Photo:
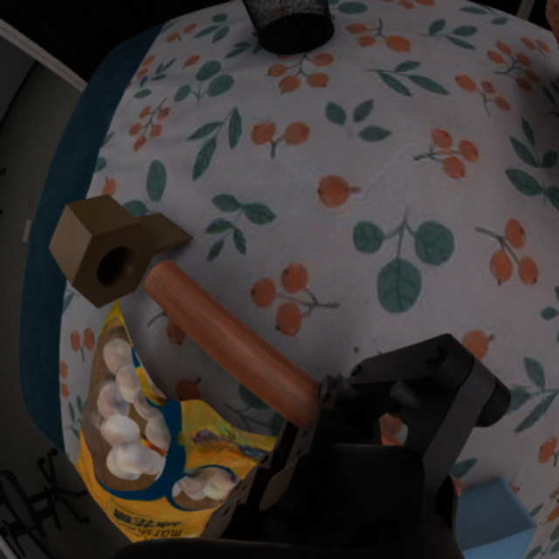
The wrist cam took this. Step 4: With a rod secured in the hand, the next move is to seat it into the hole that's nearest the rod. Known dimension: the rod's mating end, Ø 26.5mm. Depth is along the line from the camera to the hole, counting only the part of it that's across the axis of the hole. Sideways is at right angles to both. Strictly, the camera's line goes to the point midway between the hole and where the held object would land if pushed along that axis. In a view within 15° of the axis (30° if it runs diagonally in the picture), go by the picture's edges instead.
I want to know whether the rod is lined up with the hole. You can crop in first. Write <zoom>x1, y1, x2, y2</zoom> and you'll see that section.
<zoom>50, 170, 280, 400</zoom>
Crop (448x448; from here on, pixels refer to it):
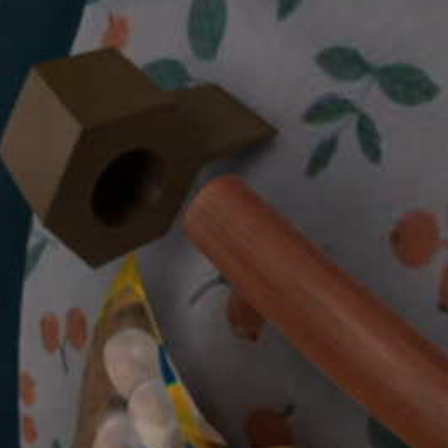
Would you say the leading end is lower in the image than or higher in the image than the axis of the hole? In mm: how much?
higher, 15.8 mm
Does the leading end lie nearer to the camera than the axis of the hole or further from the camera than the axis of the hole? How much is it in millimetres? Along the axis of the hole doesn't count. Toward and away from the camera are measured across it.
further, 1.6 mm
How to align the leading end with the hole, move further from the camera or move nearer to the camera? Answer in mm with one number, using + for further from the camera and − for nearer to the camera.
-1.6
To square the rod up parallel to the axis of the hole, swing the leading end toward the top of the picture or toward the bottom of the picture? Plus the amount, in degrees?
down, 1°
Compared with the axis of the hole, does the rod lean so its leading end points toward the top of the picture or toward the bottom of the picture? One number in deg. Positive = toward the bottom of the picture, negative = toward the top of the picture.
-1
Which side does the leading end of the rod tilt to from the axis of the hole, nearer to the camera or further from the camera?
nearer
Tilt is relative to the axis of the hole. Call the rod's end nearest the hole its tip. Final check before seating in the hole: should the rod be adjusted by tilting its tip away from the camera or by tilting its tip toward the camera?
It should be adjusted by tilting its tip 7° away from the camera.
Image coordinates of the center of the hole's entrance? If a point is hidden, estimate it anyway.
[130, 189]
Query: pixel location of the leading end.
[213, 206]
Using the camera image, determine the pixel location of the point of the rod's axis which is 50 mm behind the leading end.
[325, 310]
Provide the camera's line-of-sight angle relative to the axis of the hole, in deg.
47°
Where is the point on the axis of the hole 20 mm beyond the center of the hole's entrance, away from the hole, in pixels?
[160, 222]
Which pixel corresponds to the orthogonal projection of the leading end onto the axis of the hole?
[177, 240]
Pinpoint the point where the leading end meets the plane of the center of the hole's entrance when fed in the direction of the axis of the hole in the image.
[163, 158]
